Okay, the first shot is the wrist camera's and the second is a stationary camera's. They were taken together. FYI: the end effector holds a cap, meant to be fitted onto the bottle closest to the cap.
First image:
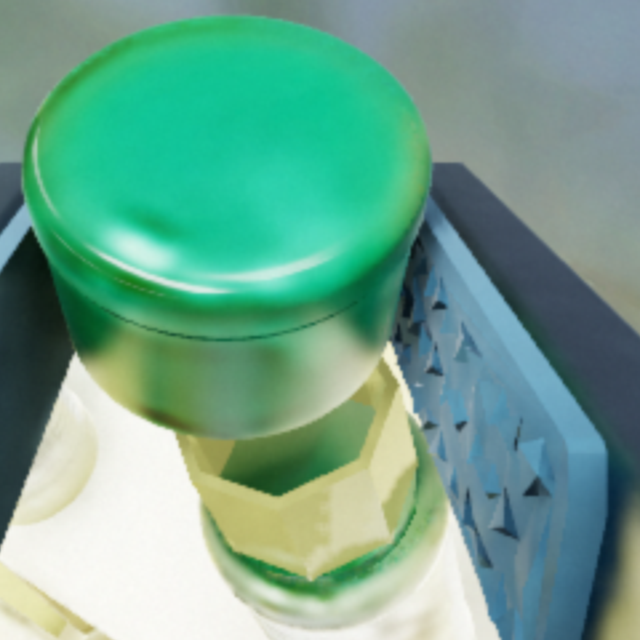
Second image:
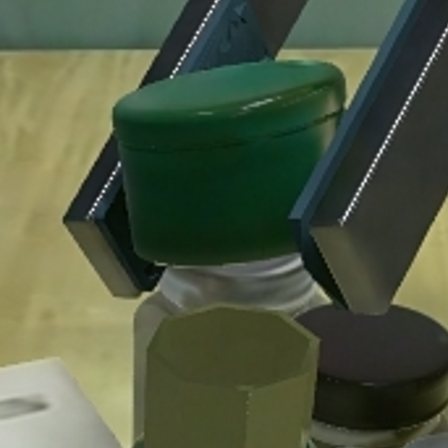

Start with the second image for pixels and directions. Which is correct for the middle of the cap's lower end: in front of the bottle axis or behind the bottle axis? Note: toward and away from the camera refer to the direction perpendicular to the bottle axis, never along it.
In front
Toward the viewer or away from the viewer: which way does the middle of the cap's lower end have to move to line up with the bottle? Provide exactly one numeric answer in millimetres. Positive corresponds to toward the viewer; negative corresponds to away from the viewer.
-0.6
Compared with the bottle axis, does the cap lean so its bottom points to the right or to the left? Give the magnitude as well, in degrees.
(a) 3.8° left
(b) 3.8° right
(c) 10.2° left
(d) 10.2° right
d
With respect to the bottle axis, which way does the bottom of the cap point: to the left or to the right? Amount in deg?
10.2° right
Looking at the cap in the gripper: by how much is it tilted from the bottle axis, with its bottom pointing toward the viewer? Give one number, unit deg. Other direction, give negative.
10.9
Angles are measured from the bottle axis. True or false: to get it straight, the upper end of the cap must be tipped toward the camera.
True
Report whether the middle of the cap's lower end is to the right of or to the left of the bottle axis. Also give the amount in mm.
0.2 mm right
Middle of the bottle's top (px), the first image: (277, 395)
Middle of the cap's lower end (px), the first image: (229, 290)
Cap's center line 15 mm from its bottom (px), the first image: (226, 195)
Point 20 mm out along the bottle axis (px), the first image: (235, 294)
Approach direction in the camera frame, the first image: [0.28, 0.68, 0.68]
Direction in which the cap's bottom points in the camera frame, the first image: [0.03, 0.65, 0.76]
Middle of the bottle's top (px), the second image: (233, 344)
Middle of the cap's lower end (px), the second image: (242, 234)
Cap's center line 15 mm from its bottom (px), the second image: (231, 138)
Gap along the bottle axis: 20.3 mm
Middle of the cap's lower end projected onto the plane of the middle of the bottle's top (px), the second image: (234, 346)
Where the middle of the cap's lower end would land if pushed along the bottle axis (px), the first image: (273, 393)
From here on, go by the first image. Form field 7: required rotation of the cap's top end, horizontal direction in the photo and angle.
Left, 12.4°
